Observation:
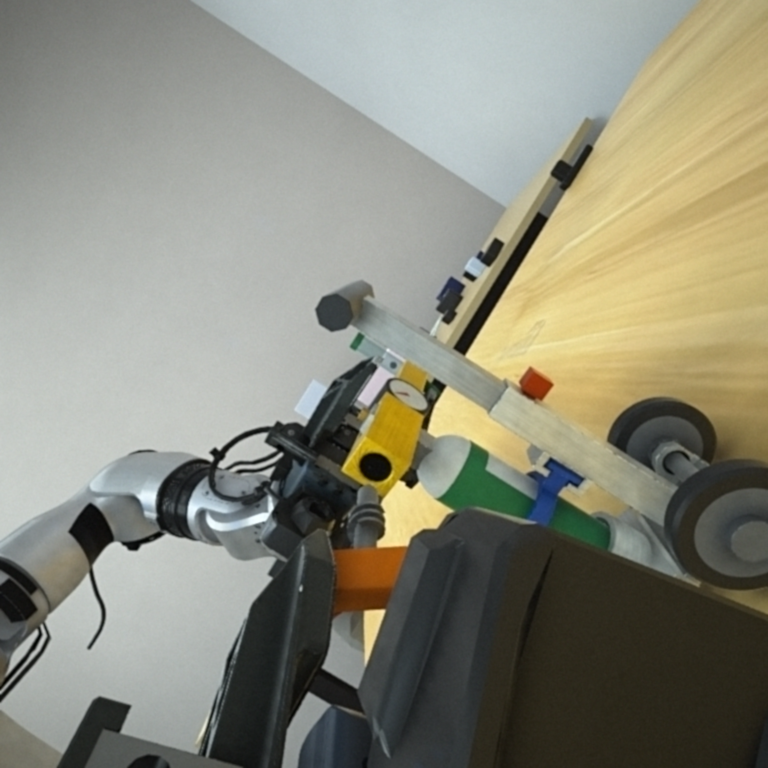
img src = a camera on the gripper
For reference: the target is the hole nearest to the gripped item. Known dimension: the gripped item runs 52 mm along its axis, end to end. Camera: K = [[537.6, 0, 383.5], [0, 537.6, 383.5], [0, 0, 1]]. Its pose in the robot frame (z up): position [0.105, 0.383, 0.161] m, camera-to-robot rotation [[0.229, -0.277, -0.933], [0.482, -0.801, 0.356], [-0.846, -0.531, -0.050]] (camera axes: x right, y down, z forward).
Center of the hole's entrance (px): (375, 467)
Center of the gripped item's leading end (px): (368, 486)
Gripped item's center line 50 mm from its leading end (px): (363, 595)
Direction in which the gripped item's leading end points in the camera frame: [0.00, -0.41, 0.91]
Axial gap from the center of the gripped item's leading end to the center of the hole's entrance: 16 mm
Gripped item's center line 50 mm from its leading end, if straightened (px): (329, 592)
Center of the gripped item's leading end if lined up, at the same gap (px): (366, 491)
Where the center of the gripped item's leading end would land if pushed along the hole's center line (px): (377, 462)

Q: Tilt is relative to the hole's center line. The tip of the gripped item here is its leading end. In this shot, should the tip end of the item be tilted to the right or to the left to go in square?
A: It should be tilted to the right.

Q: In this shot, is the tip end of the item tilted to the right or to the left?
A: It's tilted to the left.

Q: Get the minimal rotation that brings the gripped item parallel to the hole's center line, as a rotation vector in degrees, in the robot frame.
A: [-7, -6, -5]

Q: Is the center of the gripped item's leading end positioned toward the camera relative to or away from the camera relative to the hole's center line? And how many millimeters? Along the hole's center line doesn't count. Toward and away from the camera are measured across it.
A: Toward, 3 mm

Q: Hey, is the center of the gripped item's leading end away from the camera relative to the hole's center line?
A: No

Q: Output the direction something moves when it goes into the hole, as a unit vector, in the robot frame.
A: [-0.69, 0.73, 0.01]

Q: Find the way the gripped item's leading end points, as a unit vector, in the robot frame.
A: [-0.74, 0.65, 0.17]
